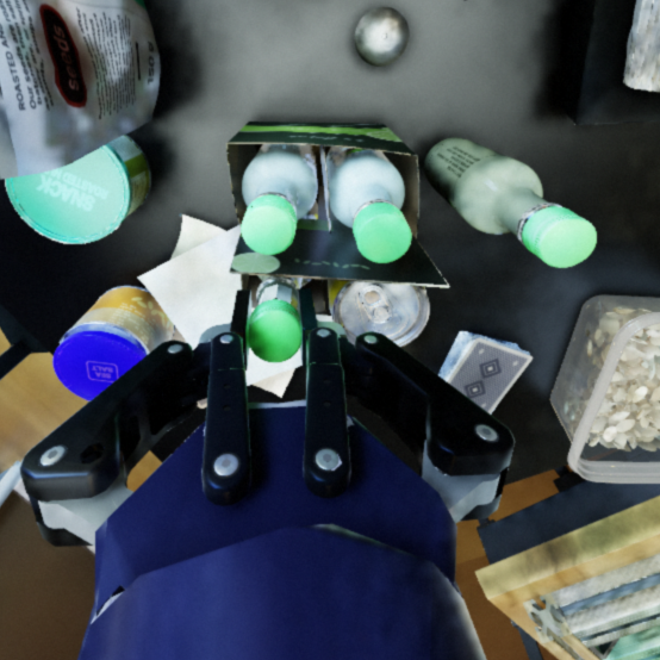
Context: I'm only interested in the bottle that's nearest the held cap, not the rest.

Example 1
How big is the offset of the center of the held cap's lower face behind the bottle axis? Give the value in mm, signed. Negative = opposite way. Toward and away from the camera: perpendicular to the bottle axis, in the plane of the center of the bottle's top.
0
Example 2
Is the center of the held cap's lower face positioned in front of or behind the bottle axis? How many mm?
0 mm
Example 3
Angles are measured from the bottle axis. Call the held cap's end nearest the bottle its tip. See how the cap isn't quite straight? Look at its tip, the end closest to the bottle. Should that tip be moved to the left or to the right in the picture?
Right
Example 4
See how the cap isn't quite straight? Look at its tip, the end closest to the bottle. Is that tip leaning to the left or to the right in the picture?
Left
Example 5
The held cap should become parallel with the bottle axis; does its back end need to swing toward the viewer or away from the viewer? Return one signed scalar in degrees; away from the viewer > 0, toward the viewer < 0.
+17.2
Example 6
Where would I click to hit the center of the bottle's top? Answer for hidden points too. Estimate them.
[276, 314]
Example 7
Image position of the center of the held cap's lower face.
[275, 323]
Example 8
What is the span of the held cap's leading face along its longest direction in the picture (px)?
52
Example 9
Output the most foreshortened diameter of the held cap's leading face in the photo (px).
50
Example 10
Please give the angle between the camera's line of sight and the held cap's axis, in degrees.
19.9
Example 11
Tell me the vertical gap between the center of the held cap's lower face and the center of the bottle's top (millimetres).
8
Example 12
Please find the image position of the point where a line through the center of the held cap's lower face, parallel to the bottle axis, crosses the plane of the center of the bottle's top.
[276, 314]
